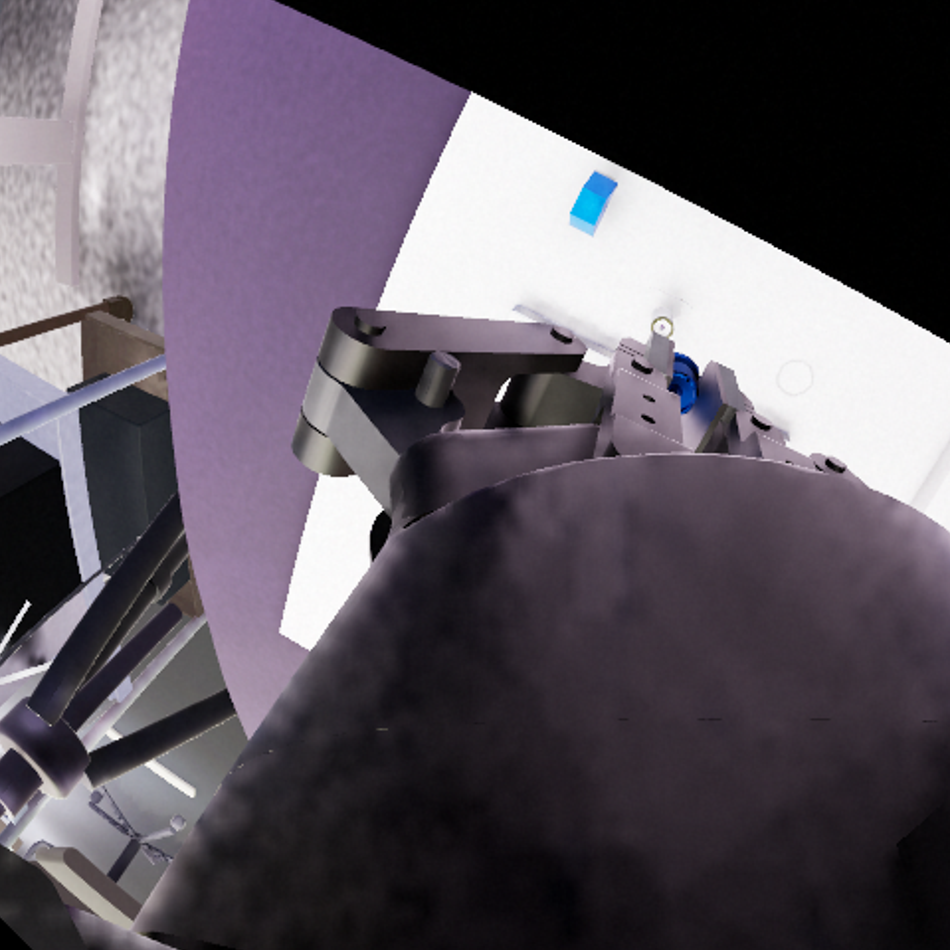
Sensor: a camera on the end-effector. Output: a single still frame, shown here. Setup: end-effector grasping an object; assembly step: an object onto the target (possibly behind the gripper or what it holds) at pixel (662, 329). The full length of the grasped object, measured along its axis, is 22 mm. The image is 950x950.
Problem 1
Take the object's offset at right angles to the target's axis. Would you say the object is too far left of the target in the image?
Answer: No

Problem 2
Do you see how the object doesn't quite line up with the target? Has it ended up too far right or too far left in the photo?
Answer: It's ended up too far right.

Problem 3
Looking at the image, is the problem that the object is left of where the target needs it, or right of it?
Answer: It's right of it.

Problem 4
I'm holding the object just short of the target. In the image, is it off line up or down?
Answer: down
